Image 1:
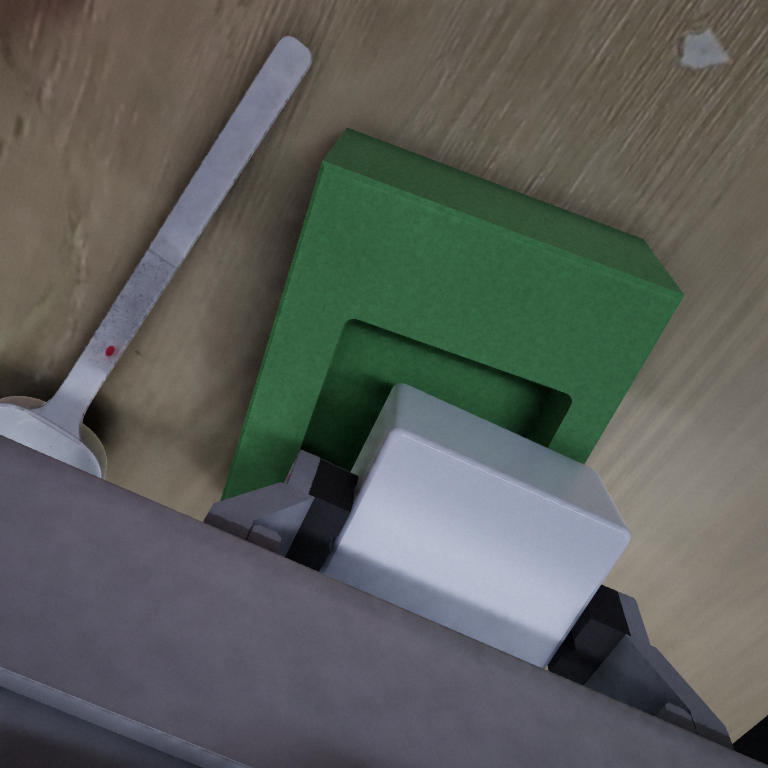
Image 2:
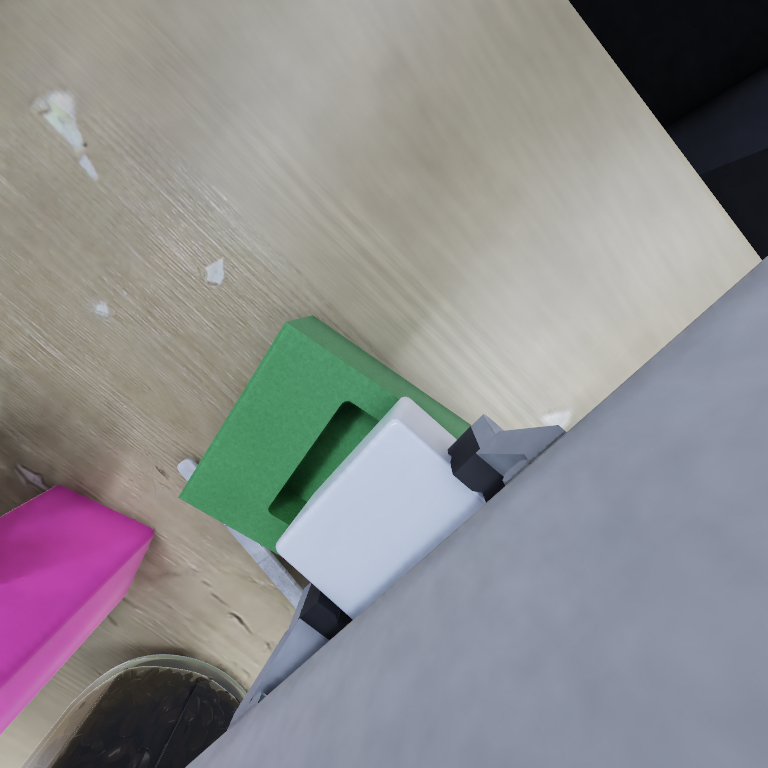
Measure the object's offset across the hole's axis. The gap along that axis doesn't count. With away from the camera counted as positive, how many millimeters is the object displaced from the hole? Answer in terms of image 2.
-3.6 mm
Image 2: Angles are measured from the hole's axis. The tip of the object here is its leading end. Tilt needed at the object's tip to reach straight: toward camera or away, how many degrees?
Toward, 4.8°
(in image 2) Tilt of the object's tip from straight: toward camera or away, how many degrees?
Away, 4.8°
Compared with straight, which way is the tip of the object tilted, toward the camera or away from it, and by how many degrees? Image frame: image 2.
Away from the camera, 4.8°
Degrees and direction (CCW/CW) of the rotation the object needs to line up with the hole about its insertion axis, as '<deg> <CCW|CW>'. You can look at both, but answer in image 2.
5.1 CCW
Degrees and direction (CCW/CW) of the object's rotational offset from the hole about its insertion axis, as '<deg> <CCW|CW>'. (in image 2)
5.1 CW
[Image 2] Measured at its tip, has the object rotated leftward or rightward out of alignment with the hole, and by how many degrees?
Rightward, 8.1°
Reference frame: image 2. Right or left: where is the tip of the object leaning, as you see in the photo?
right
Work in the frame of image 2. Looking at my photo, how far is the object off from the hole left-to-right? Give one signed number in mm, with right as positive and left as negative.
+16.9 mm
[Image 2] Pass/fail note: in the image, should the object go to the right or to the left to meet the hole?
To the left
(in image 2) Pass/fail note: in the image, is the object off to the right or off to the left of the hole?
Off to the right
